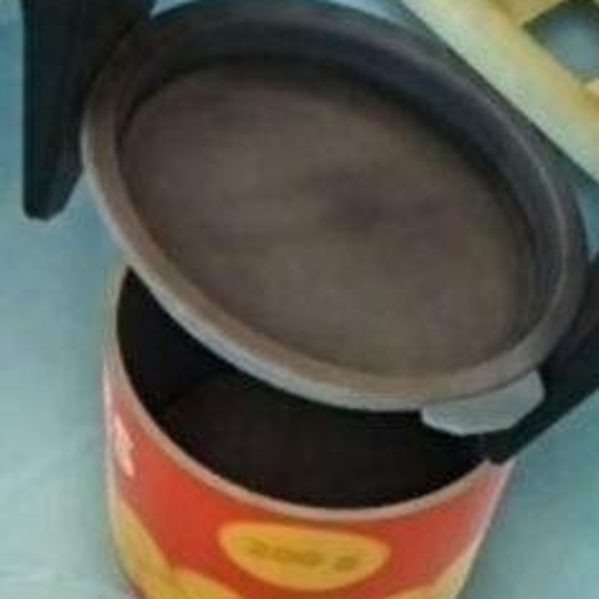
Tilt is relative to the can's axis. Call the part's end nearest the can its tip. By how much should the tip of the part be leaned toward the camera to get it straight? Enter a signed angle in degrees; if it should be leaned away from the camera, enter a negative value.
-5.0°
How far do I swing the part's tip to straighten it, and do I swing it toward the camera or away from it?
5.0°, away from the camera
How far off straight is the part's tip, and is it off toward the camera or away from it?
5.0°, toward the camera
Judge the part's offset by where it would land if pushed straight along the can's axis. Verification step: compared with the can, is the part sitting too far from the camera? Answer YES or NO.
NO
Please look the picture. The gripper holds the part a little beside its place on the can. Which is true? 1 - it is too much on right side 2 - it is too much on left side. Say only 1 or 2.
2
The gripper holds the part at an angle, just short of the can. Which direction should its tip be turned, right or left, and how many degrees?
Right, 10.2 degrees
